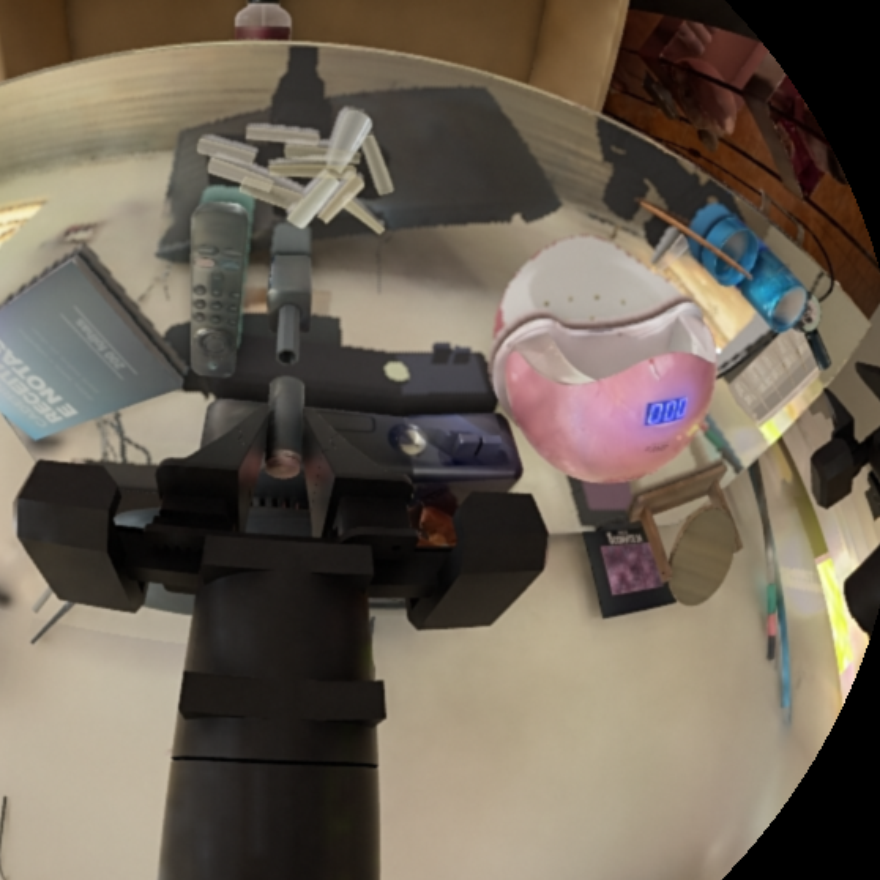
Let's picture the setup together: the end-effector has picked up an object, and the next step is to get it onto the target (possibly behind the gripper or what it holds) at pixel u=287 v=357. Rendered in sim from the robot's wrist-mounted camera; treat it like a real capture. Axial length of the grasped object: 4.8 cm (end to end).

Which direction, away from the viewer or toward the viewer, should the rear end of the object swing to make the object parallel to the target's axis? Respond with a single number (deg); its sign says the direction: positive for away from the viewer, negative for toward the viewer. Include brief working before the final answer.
If it were straight, the object would be seen about 47° from end-on
It's seen about 54° from end-on
Its rear end leans 54 - 47 = 7° away from the viewer, so its leading end points toward the viewer
So: -7
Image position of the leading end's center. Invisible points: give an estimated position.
(287, 386)
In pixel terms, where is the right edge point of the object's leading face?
(304, 387)
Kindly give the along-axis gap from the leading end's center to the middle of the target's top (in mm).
23.1 mm
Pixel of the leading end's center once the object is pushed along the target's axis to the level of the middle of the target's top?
(288, 355)
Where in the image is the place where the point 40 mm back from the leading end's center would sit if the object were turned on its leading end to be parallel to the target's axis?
(284, 452)
